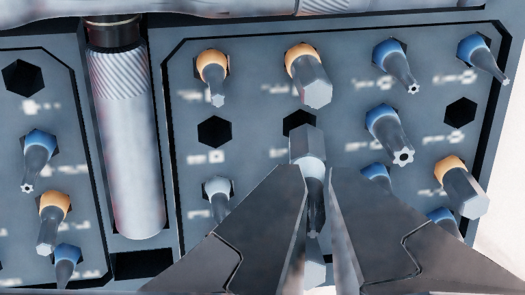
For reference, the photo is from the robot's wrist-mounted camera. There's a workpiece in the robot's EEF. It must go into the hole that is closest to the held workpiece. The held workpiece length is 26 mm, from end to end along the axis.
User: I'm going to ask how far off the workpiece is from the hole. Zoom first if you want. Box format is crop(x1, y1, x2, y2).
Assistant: crop(220, 20, 440, 240)
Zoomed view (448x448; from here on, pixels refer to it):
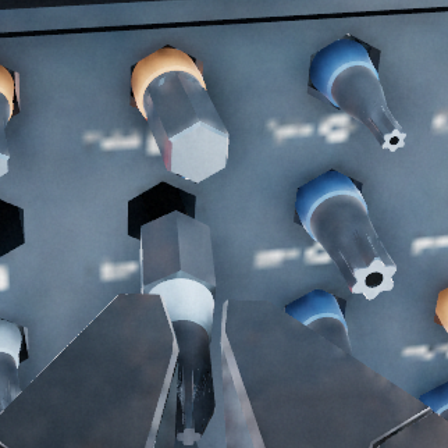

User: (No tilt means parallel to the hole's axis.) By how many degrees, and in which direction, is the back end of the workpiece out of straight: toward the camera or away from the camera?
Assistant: 2.2°, away from the camera

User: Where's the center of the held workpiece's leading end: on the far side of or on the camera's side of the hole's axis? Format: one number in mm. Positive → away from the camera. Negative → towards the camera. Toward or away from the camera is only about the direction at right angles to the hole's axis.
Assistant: -4.6

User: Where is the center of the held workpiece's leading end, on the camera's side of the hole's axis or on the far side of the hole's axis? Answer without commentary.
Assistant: camera's side

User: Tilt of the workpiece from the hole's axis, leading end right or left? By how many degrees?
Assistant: right, 10.0°

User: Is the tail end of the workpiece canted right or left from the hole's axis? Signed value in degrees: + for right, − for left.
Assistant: -10.0

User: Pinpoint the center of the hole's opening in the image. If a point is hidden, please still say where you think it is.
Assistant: [162, 215]

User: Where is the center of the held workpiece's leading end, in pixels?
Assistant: [174, 237]

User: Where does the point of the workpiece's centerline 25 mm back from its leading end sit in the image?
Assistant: [188, 431]

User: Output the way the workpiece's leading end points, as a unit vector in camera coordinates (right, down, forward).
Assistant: [0.01, -0.62, 0.78]

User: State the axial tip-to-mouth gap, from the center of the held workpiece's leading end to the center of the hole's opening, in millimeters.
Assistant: 11.4 mm

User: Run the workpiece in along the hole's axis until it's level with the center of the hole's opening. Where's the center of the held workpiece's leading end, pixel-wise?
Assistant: [151, 179]

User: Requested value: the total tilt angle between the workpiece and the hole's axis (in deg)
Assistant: 10.2°
